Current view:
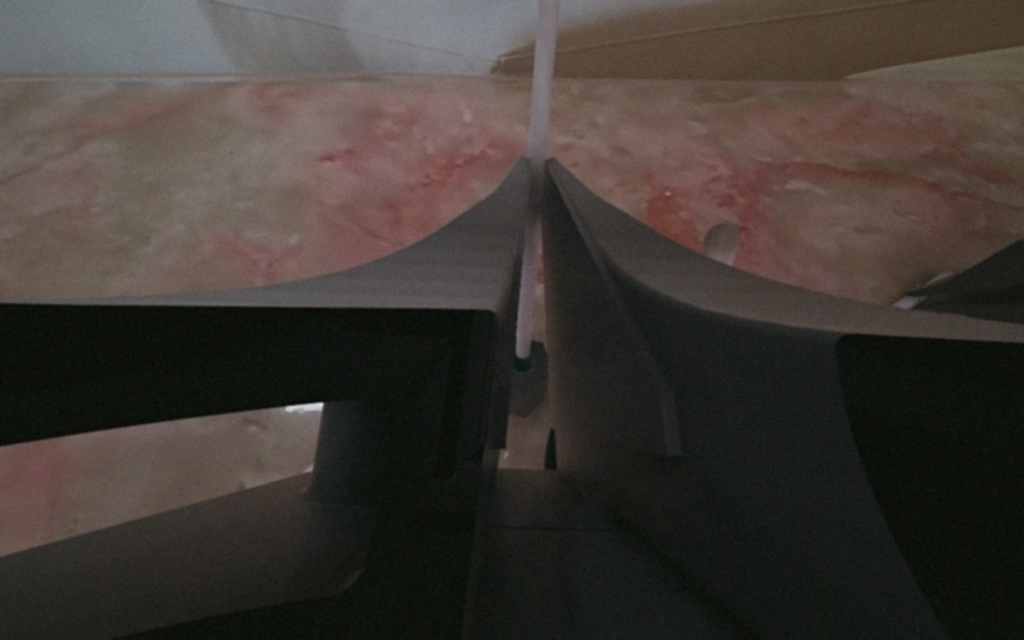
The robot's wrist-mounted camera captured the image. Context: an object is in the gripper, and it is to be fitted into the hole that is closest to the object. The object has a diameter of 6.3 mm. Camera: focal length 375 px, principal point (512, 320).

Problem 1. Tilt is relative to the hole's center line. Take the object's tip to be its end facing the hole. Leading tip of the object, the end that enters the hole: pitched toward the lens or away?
Toward the lens
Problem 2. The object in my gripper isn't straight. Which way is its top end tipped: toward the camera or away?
Away from the camera.
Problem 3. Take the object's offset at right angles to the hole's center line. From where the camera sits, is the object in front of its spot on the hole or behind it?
behind
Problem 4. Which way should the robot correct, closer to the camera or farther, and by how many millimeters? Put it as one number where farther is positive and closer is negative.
-1.8 mm
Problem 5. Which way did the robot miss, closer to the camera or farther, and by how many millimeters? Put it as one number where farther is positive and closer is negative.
+1.8 mm
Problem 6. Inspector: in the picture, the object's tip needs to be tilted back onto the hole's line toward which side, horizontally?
Left
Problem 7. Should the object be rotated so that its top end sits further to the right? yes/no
yes
